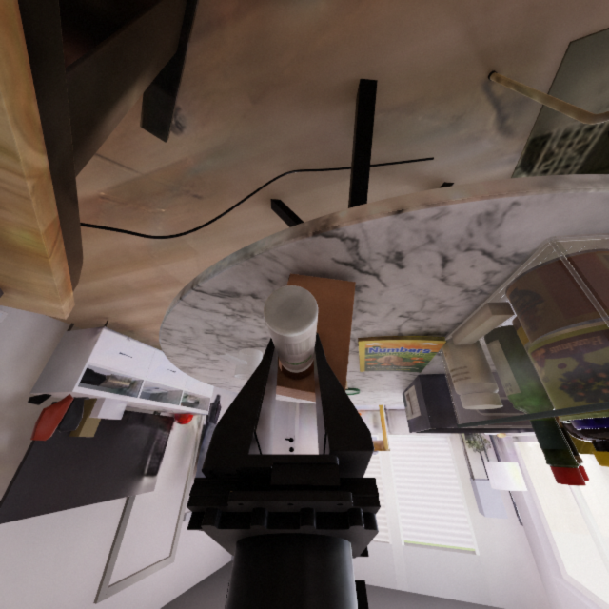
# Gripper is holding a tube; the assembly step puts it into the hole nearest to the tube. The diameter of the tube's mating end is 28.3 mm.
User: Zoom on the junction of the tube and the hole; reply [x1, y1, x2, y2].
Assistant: [240, 290, 390, 440]
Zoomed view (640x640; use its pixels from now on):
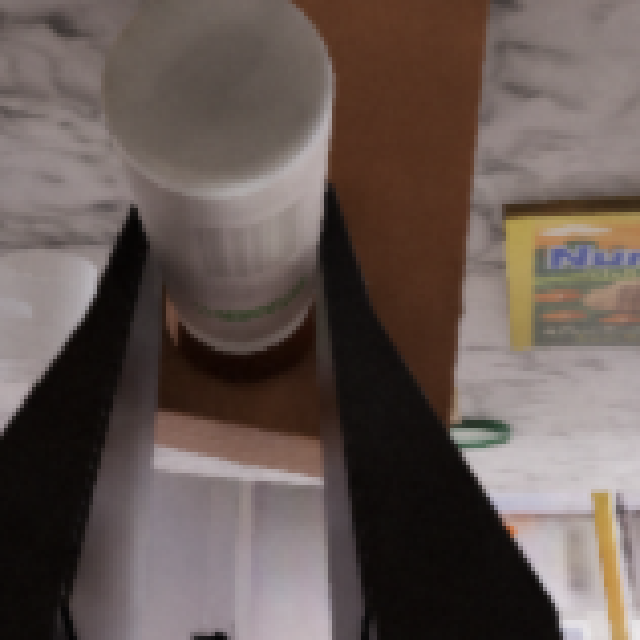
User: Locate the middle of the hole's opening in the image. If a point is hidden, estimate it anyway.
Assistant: (244, 302)
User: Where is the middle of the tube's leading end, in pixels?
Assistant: (242, 278)
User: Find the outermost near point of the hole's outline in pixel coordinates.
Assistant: (258, 382)
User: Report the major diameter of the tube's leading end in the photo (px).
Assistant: 147 px
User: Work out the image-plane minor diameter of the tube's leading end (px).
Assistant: 143 px
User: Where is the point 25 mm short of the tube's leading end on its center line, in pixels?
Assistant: (236, 233)
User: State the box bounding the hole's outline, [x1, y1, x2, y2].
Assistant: [166, 227, 323, 383]
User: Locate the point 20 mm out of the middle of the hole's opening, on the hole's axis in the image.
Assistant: (238, 268)
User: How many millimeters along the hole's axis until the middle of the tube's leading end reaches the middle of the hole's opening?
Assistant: Unclear at this size: about 1 to 22 mm. A closer look would help.
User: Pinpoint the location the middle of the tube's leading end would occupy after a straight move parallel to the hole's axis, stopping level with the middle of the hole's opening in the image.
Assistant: (243, 288)
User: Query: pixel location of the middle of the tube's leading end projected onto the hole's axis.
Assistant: (243, 292)
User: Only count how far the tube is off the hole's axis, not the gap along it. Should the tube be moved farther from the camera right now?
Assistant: No
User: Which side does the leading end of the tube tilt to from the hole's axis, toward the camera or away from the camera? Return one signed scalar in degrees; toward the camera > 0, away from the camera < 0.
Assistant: -2
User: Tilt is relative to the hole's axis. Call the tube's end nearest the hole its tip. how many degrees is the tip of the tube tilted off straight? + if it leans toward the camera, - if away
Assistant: -2°
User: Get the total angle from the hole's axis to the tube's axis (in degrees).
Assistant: 2 deg
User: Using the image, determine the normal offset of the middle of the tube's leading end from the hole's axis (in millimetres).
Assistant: 3 mm
